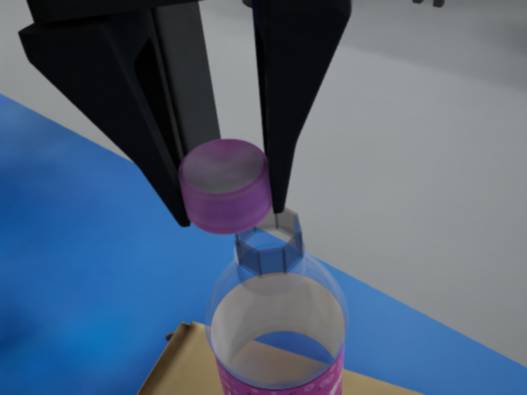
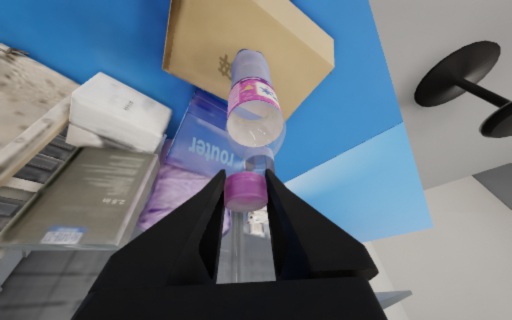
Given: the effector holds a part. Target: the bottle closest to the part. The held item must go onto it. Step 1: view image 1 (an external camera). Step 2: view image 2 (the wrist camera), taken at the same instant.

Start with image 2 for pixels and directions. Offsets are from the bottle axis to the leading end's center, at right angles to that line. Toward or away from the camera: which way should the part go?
Away from the camera
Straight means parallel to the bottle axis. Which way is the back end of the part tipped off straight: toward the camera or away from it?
The back end is tipped away from the camera.
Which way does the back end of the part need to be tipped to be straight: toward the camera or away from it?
The back end needs to be tipped toward the camera.
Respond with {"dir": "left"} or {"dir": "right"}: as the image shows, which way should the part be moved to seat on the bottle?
{"dir": "right"}
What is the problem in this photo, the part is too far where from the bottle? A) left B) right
A
